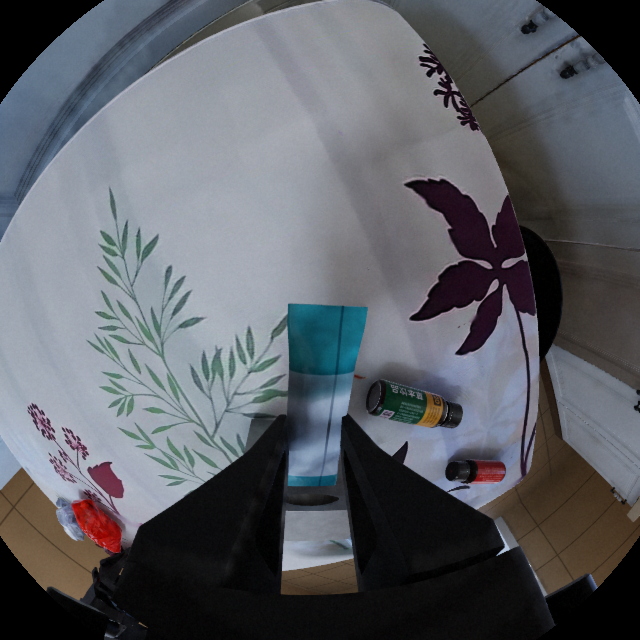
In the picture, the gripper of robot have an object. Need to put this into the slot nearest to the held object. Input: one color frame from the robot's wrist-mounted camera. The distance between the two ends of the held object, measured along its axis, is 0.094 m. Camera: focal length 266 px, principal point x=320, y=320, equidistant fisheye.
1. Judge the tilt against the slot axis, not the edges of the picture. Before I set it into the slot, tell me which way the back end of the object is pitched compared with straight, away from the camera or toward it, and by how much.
Toward the camera by 5°
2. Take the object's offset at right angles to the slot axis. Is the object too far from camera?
Yes
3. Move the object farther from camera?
No
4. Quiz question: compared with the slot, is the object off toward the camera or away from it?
Away from it
